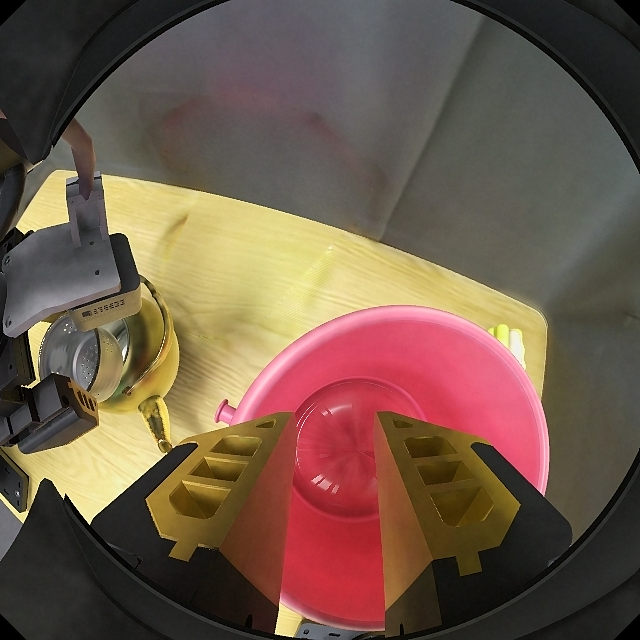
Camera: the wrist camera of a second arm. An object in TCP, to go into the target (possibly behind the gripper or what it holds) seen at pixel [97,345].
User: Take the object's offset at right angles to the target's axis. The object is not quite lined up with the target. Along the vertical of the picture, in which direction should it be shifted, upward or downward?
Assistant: Upward
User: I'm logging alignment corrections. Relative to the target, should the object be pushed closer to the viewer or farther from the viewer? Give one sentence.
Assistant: It should be pushed farther from the viewer.
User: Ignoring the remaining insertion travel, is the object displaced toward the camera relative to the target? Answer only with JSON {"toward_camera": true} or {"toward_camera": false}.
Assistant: {"toward_camera": true}
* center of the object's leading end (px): [97, 366]
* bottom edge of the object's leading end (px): [90, 399]
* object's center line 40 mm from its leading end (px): [68, 357]
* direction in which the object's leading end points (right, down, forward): [-0.05, 0.28, 0.96]
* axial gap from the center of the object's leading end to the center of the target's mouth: 17.2 mm
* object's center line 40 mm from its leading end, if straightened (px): [68, 358]
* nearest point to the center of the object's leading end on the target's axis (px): [87, 341]
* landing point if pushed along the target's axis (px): [107, 368]
